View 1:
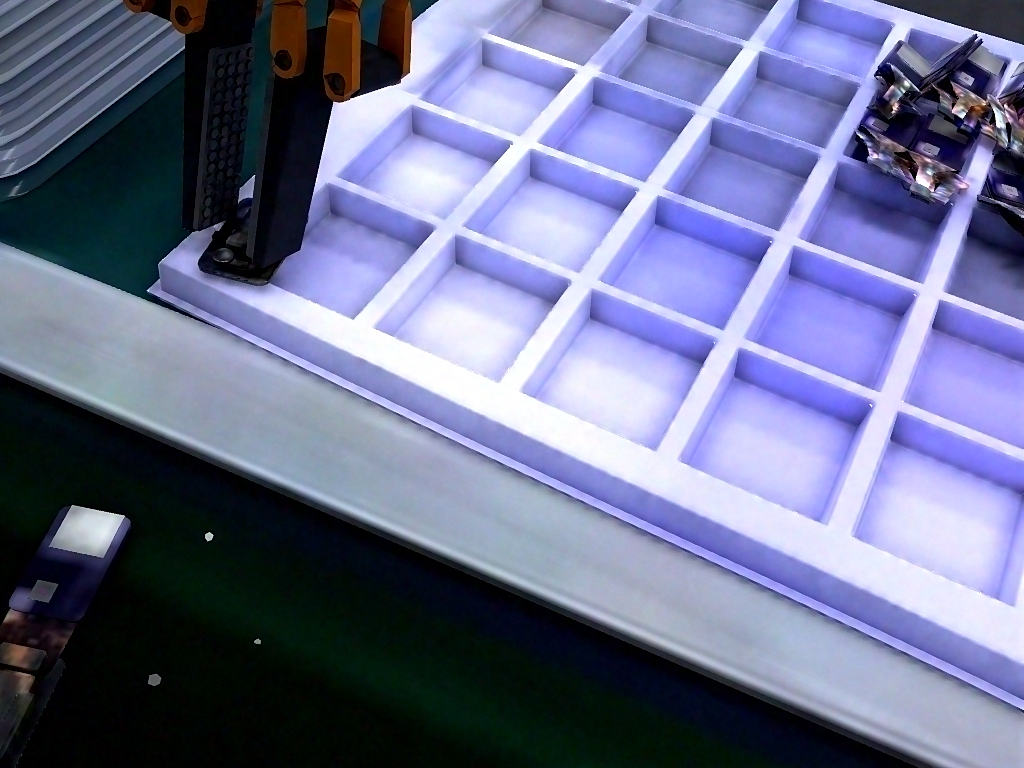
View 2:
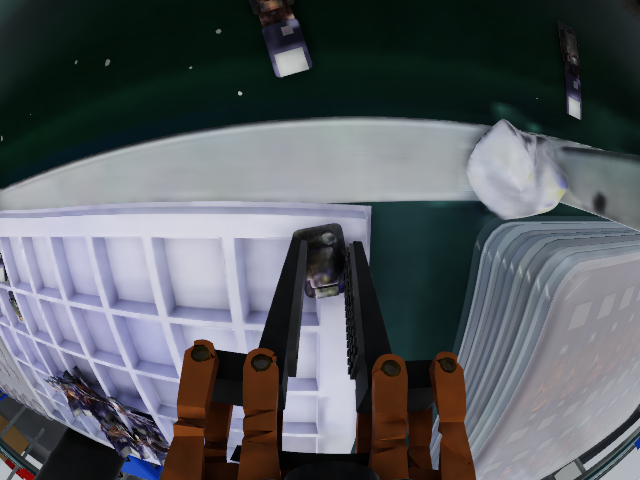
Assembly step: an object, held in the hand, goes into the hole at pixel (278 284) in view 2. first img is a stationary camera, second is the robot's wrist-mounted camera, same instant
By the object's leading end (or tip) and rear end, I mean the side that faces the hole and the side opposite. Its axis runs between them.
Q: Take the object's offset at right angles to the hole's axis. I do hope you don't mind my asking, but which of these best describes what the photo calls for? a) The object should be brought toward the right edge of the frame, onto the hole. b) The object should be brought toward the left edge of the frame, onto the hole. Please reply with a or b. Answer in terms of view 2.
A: b
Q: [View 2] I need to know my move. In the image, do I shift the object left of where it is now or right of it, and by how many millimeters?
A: Left of it, 23 mm
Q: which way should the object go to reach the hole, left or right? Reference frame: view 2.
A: left
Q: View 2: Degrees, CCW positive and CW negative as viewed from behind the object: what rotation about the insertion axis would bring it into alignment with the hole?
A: -12°
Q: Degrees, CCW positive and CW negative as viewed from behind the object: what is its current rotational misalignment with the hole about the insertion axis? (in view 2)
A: 12°
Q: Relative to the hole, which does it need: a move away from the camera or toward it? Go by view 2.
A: away
